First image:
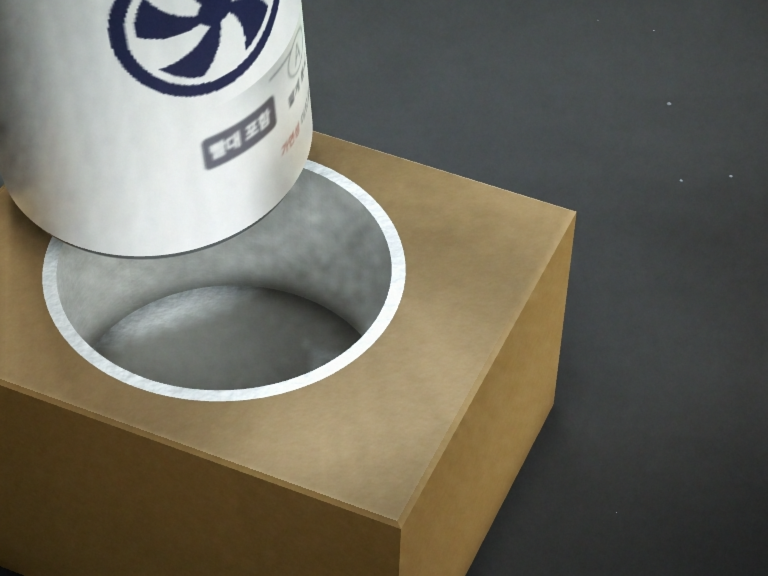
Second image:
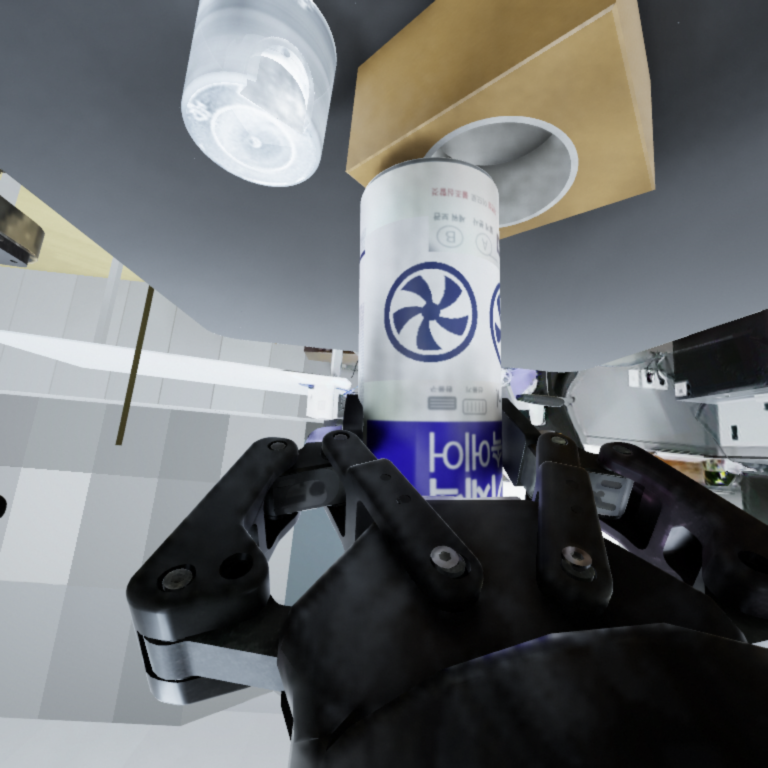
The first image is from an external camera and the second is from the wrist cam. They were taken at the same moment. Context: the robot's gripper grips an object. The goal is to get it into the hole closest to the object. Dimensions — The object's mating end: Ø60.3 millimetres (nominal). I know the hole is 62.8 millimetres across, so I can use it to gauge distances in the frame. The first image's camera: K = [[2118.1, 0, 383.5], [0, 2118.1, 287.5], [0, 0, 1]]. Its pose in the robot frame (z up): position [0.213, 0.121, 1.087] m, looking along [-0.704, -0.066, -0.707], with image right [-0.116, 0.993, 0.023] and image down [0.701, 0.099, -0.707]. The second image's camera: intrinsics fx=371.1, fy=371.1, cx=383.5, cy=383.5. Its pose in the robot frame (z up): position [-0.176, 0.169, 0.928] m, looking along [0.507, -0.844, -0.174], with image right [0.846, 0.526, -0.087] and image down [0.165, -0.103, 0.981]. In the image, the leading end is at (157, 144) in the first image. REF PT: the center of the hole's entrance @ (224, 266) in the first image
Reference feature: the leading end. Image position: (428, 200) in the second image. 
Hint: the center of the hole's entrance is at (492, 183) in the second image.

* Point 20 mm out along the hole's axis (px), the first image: (221, 187)
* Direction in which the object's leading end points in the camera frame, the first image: [0.04, 0.62, 0.78]
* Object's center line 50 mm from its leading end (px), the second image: (428, 310)
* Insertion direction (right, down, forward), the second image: [0.09, -0.98, 0.17]
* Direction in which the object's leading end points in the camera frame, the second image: [0.01, -1.00, 0.07]
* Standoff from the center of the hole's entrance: 8.9 mm
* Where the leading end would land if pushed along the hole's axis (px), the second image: (429, 182)
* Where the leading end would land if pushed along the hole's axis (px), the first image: (159, 179)
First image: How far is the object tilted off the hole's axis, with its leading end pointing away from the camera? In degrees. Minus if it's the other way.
6.1
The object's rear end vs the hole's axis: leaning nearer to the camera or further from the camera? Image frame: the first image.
Nearer
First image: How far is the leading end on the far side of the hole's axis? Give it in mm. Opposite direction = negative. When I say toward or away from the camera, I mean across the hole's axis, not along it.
25.3
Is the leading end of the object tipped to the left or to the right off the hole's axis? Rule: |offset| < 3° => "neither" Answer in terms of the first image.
Right
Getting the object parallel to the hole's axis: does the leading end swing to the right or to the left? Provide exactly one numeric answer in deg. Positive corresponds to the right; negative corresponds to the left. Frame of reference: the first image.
-4.0
